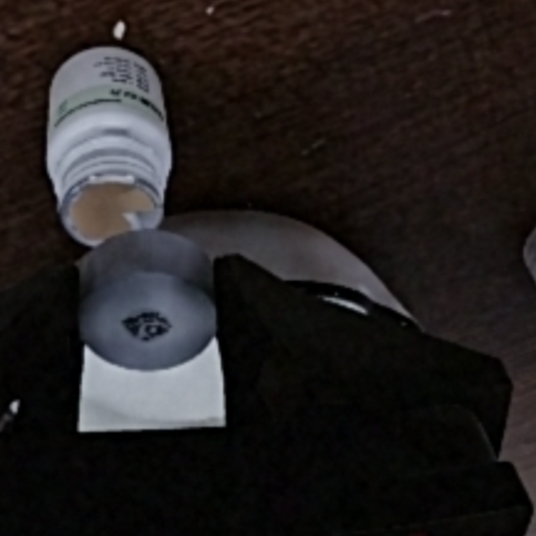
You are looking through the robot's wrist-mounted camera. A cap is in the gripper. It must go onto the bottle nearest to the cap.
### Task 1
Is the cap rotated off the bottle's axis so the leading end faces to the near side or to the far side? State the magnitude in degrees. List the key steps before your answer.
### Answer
If it were straight, the cap would be seen about 48° from end-on
It's seen about 41° from end-on
Its back end leans 48 - 41 = 7° to the near side, so its leading end points to the far side
Final answer: 7 deg to the far side
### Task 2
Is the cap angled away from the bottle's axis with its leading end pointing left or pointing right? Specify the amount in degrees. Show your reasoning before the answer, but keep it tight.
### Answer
Leading end at (147, 282)
10 mm back along its center line: (147, 318)
If it were straight, that would be at (151, 323)
The difference has a component of 4.0 px left
At about 5.61 px/mm, that's 4.0 / 5.61 = 0.7 mm
Its back end leans asin(0.7 / 10) = 4° that way, so its leading end points right
Final answer: 4 deg right
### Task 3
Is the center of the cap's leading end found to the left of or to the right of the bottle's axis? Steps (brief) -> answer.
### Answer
Leading end at (147, 282), bottle at (111, 214)
Gap along the axis ≈ 25.2 mm
Pushed straight on, it lands at (139, 193)
Its miss has a component of 28.8 px right
Scale that way ≈ 4.67 px/mm
Offset = 28.8 / 4.67 = 6.2 mm
Final answer: Right
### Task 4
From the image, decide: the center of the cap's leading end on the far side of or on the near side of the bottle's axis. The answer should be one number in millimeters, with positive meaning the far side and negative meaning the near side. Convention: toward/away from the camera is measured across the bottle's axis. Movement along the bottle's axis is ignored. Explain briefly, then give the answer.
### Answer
Leading end at (147, 282), bottle at (111, 214)
Gap along the axis ≈ 25.2 mm
Pushed straight on, it lands at (139, 193)
Its miss has a component of 18.5 px to the near side
Scale that way ≈ 3.45 px/mm
Offset = 18.5 / 3.45 = 5.4 mm
Final answer: -5.4
